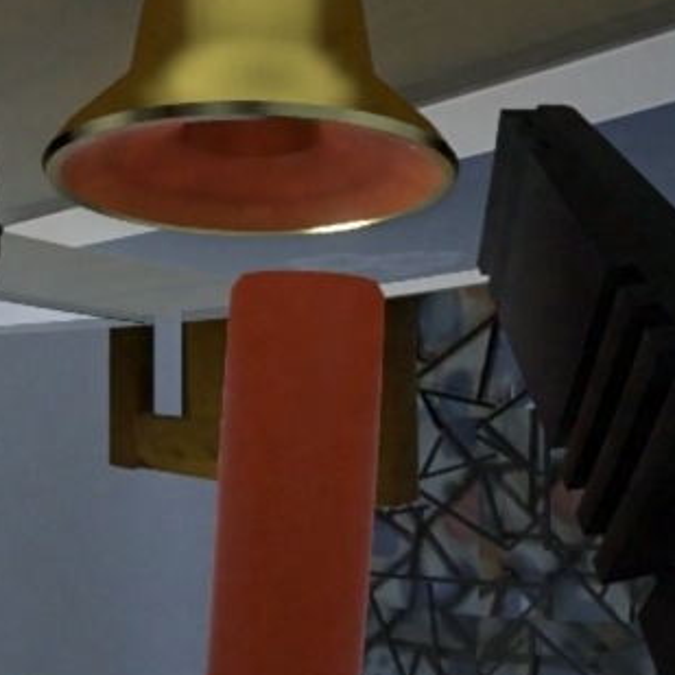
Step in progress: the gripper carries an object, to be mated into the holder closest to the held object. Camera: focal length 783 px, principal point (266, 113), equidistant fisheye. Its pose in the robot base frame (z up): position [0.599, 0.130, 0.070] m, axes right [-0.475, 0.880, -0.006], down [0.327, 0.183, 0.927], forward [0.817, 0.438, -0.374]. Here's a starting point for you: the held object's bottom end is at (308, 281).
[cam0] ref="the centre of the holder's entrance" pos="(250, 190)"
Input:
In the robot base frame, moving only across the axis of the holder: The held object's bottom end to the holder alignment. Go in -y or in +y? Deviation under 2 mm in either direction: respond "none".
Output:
none
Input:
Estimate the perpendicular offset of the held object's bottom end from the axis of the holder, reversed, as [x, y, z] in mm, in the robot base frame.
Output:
[6.8, -1.5, 0.0]
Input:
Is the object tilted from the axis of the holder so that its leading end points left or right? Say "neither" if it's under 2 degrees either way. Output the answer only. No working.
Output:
Right
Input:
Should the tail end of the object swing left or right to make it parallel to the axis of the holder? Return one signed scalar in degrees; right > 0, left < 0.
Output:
3
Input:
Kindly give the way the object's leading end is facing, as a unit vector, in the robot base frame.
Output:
[-0.06, 0.03, -1.00]
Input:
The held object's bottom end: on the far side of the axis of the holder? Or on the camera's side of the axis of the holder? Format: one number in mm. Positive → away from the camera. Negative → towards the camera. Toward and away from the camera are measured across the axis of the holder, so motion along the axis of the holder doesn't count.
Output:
-5.2
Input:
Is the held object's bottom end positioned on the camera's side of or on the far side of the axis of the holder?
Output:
Camera's side
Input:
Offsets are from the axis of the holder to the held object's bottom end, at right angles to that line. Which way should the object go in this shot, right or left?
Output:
It should go left.
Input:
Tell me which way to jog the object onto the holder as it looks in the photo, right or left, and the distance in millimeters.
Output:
Left, 4.6 millimeters
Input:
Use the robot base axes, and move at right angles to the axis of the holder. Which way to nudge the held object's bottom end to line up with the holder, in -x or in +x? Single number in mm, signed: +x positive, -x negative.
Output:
6.8
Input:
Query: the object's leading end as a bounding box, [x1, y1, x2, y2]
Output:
[231, 268, 385, 291]
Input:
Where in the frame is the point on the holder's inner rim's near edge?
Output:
(242, 124)
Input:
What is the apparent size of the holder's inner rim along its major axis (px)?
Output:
366 px
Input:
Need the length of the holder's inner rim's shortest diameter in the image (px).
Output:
107 px
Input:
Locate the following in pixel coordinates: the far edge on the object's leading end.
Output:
(305, 290)
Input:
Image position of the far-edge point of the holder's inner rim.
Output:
(255, 232)
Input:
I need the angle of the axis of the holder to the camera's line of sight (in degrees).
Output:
74 degrees
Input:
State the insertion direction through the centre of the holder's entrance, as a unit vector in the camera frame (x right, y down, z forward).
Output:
[0.01, -0.93, 0.37]
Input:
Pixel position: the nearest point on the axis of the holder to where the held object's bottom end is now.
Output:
(249, 291)
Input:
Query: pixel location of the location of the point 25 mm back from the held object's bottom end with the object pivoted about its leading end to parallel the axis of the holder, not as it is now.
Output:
(308, 611)
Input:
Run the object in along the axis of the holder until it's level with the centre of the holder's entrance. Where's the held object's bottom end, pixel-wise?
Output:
(307, 171)
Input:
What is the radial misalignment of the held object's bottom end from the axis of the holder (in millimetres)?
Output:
7.0 mm
